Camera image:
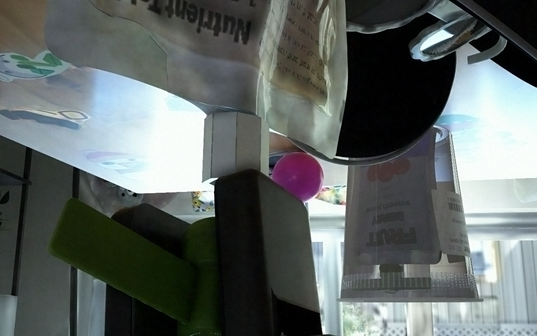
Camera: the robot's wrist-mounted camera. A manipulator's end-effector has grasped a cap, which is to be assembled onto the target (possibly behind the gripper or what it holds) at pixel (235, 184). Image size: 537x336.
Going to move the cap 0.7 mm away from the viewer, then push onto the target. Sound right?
Not yet. That move goes the wrong way. Swing the cap's rear end 8° to the right and 25° away from the viewer, pivoting on its leading end. Move the cap 0.7 mm toward the viewer. Then push it straight on.
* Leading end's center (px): [232, 241]
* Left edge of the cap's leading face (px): [184, 234]
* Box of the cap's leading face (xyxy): [184, 213, 281, 266]
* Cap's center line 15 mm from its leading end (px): [218, 317]
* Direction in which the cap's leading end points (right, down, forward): [0.12, -0.78, 0.61]
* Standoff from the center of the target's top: 10.8 mm
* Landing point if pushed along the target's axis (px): [233, 184]
